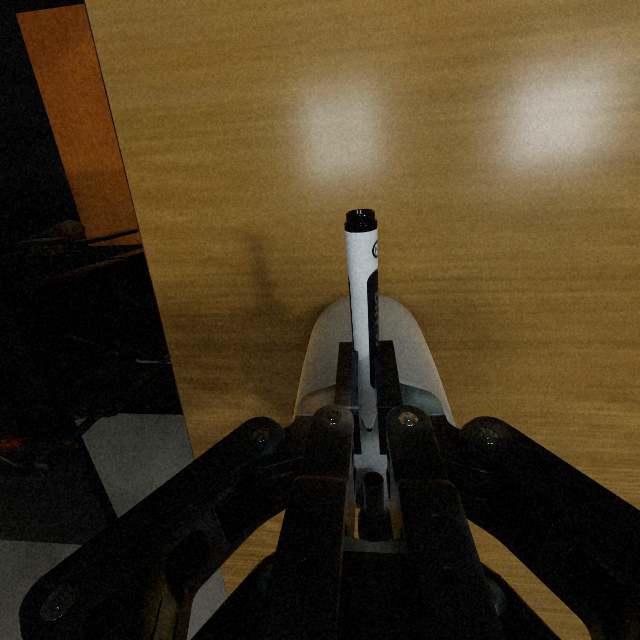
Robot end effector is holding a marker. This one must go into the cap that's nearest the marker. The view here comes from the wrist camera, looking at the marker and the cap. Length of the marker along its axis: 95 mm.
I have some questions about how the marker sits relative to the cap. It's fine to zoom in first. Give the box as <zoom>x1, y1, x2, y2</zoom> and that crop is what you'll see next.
<zoom>310, 360, 460, 510</zoom>
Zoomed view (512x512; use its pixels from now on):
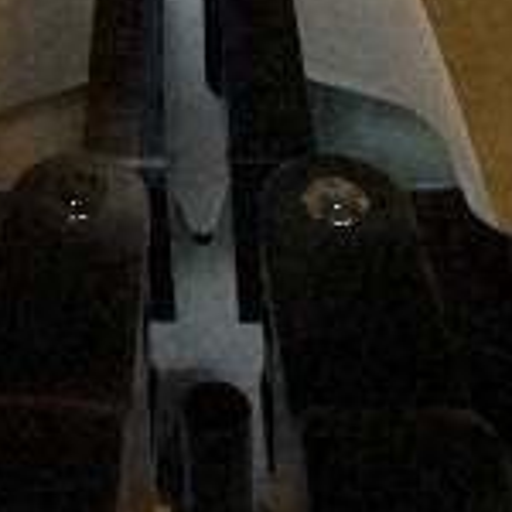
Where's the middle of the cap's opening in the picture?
[215, 406]
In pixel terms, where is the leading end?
[203, 246]
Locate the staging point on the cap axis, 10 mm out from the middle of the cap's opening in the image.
[212, 350]
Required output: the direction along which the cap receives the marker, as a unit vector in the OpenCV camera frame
[0.10, 0.93, 0.35]
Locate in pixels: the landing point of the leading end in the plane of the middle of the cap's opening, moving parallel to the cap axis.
[213, 405]
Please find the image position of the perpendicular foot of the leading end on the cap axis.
[205, 246]
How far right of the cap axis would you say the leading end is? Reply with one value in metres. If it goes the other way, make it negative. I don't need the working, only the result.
-0.0004
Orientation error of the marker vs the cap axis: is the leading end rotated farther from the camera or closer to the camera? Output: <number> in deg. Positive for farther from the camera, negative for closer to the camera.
7
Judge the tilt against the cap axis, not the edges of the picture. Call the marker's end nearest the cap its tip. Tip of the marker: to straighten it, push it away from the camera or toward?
Toward
